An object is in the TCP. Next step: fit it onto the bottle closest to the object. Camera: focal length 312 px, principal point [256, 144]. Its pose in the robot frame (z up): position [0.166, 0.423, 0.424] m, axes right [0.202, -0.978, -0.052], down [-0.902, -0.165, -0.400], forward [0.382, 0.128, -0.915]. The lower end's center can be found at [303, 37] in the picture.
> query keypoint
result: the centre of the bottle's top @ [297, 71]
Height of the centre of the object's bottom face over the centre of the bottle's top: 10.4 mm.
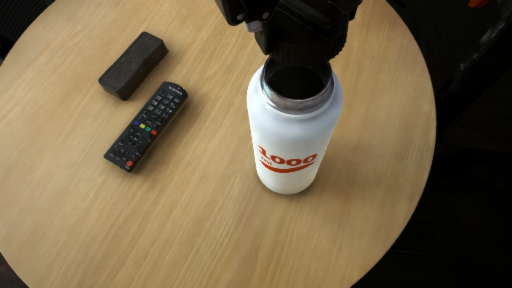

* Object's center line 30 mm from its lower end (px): [304, 5]
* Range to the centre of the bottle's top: 26.8 cm
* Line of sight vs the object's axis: 50°
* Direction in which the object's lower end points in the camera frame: [0.12, 0.53, 0.84]
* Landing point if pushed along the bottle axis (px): [302, 46]
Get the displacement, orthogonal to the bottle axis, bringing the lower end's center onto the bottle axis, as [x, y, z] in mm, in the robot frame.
[-27.2, 0.6, 0.0]
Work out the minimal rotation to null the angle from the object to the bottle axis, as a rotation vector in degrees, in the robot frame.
[6, -7, 0]
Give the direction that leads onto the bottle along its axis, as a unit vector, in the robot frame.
[0.00, 0.00, -1.00]
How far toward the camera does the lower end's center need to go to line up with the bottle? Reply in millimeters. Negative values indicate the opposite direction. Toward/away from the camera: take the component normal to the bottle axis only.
27.1
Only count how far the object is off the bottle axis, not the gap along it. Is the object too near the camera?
No
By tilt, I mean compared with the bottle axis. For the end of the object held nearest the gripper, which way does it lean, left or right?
left
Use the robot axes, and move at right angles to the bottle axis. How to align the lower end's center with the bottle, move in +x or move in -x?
-x
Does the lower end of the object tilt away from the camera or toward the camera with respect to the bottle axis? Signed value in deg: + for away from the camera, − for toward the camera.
-8
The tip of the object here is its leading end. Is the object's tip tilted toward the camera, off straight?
Yes.
